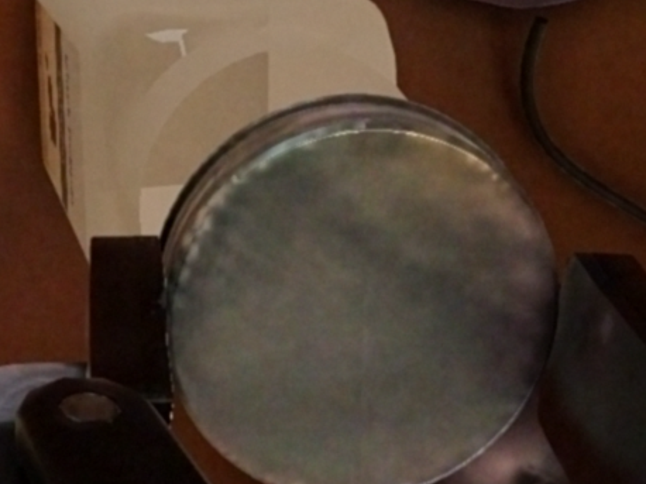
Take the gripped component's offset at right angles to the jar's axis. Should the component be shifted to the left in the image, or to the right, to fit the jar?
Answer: It should be shifted to the left.
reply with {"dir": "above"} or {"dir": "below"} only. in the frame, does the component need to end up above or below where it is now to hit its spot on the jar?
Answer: {"dir": "above"}
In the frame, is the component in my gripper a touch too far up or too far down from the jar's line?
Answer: down
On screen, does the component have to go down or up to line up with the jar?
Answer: Up
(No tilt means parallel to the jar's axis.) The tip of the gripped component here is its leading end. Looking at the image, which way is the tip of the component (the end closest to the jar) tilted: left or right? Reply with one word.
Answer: right
